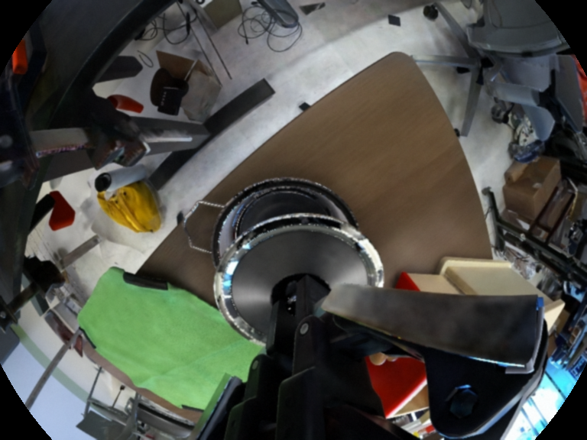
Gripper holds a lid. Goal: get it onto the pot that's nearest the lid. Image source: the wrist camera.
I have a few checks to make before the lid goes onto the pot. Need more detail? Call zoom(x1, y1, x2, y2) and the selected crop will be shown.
zoom(90, 80, 400, 390)
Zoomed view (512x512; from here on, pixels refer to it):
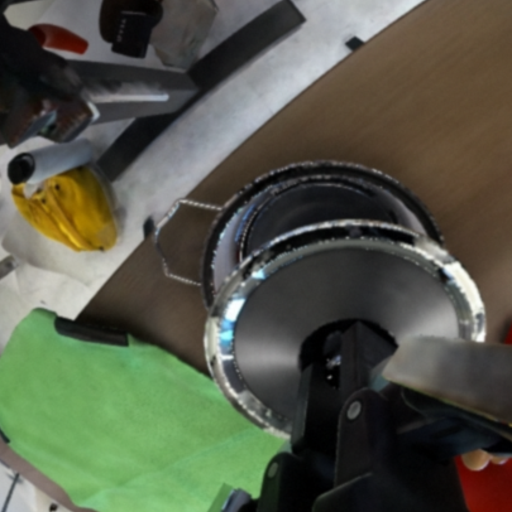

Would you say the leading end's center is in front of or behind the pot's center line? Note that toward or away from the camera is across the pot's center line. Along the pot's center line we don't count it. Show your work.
Leading end at (348, 354), pot at (325, 289)
Gap along the axis ≈ 25.0 mm
Pushed straight on, it lands at (343, 315)
Its miss has a component of 27.5 px away from the viewer
Scale that way ≈ 2.15 px/mm
Offset = 27.5 / 2.15 = 12.8 mm
=> Behind

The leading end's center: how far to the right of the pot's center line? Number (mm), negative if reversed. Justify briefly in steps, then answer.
Leading end at (348, 354), pot at (325, 289)
Gap along the axis ≈ 25.0 mm
Pushed straight on, it lands at (343, 315)
Its miss has a component of 15.4 px to the right
Scale that way ≈ 2.53 px/mm
Offset = 15.4 / 2.53 = 6.1 mm
=> 6.1

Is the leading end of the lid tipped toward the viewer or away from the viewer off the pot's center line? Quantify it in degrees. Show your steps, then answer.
If it were straight, the lid would be seen about 39° from end-on
It's seen about 38° from end-on
Its rear end leans 39 - 38 = 1° toward the viewer, so its leading end points away from the viewer
=> 1 deg away

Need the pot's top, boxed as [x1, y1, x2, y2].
[198, 161, 450, 383]

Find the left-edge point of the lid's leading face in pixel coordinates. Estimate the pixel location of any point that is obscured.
(229, 362)

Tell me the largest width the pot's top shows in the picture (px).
252

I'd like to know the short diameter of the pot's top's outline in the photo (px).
222

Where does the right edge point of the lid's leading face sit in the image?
(464, 338)

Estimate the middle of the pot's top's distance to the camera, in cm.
14.5 cm
